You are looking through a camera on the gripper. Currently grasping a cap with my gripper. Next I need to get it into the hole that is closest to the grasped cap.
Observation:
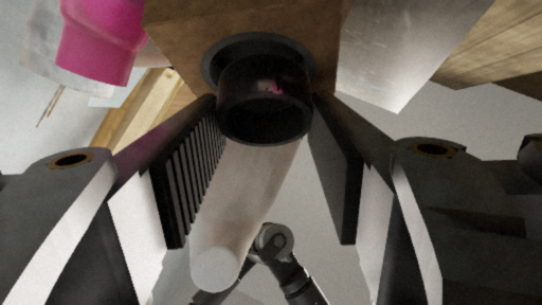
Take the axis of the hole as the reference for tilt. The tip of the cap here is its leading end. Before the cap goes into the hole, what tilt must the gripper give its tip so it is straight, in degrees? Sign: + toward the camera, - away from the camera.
+6°

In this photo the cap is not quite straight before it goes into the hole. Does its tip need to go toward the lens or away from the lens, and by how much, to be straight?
Toward the lens, 6°

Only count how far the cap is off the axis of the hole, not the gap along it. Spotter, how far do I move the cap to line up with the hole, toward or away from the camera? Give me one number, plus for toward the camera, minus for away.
+2 mm

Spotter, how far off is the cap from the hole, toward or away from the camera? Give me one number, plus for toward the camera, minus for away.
-2 mm

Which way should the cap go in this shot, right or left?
It should go left.

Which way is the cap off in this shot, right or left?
It's off to the right.
